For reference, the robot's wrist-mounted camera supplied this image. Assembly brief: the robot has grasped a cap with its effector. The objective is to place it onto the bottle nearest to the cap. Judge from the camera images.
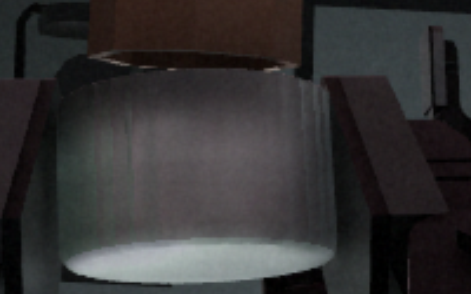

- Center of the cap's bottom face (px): (193, 104)
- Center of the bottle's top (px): (194, 61)
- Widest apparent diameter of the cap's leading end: 273 px
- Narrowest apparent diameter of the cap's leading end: 69 px
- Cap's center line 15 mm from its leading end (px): (199, 251)
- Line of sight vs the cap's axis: 76°
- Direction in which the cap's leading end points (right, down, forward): [-0.03, -0.91, 0.42]
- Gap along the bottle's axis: 5 mm
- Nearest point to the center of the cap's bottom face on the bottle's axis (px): (192, 109)
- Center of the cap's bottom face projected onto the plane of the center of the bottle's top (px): (195, 55)
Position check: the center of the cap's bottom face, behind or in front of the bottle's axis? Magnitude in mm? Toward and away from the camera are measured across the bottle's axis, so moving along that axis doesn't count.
Hard to tell from this view: somewhere between 11 mm in front and 1 mm behind. A closer look or another angle would help.
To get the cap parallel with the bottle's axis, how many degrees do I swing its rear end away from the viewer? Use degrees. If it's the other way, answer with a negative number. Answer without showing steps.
10
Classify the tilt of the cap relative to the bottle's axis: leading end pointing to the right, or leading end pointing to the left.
Left
